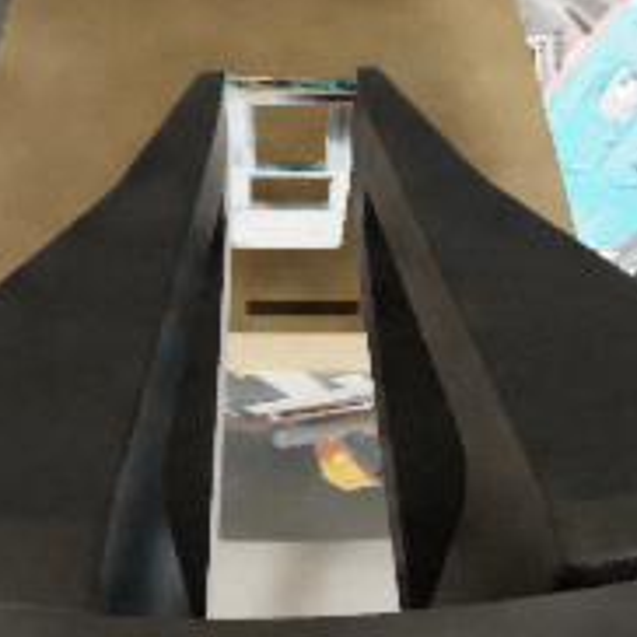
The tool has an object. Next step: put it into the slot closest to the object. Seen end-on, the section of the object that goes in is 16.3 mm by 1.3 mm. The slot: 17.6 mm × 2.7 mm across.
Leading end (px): (284, 245)
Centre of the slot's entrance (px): (303, 308)
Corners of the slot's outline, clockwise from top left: (246, 300), (359, 300), (360, 316), (246, 315)
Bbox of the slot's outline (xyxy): [246, 300, 360, 316]
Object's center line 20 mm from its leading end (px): (290, 168)
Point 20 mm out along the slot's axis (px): (322, 247)
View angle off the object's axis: 30°
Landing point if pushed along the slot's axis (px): (276, 280)
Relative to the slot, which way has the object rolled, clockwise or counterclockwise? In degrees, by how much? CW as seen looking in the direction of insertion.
2° clockwise
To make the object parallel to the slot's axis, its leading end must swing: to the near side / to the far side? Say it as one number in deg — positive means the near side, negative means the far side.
0
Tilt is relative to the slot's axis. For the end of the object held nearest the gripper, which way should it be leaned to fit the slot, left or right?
right
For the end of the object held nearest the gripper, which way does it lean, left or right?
left
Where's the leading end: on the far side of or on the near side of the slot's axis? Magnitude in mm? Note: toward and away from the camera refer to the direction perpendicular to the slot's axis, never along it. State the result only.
3.5 mm to the far side
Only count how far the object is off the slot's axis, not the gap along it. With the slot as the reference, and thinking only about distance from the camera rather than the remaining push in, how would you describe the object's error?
Further from the camera than the target
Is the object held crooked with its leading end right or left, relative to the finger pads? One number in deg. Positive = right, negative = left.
-2
